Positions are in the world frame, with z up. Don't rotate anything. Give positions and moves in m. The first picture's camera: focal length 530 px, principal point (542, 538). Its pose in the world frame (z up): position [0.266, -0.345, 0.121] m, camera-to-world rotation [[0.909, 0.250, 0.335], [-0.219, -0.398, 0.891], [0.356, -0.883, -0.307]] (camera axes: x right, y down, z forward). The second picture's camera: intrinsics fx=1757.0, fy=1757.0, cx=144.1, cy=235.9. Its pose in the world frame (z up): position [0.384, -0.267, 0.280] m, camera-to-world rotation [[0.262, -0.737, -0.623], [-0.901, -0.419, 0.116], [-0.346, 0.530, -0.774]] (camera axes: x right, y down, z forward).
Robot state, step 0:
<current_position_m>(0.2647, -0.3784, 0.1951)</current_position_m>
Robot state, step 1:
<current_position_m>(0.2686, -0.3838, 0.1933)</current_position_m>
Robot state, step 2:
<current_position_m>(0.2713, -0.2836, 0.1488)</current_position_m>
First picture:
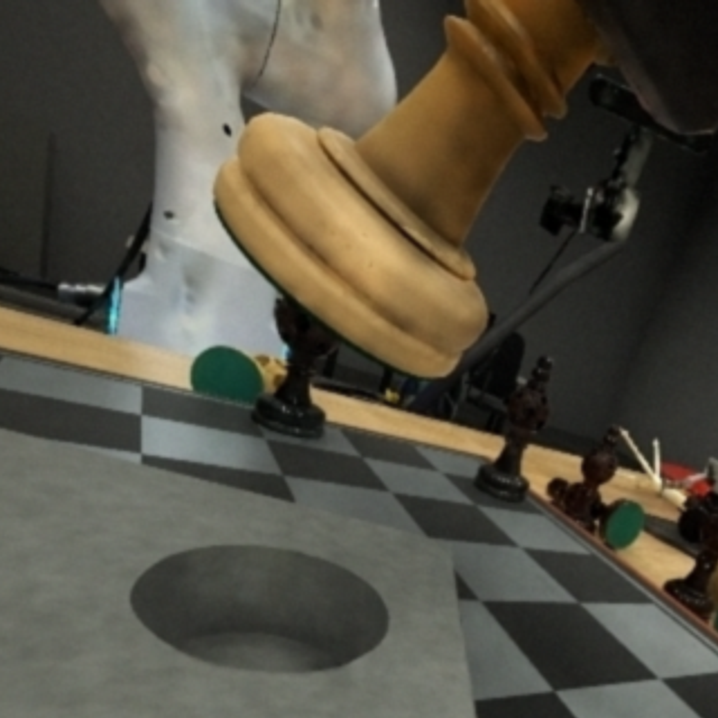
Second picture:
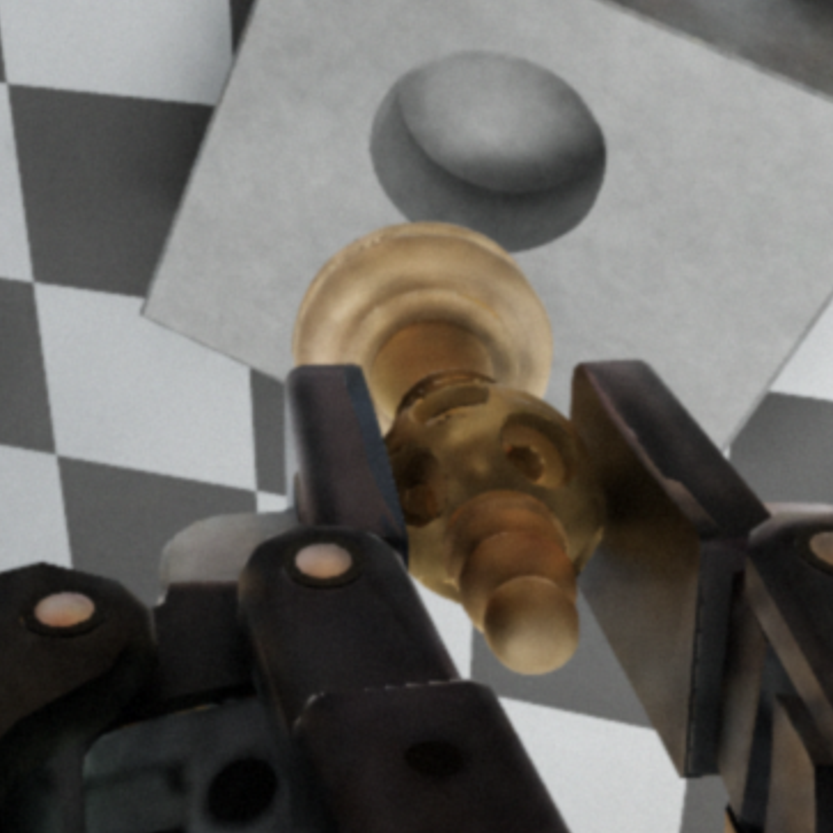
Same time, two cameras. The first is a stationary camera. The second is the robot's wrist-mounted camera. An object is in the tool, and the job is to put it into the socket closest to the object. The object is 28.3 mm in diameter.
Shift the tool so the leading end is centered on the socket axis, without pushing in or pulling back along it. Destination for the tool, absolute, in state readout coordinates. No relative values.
(0.2718, -0.2835, 0.1488)

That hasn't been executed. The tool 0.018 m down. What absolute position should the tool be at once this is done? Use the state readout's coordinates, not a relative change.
(0.2713, -0.2836, 0.1308)

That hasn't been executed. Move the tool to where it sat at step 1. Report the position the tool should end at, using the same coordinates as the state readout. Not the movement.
(0.2686, -0.3838, 0.1933)
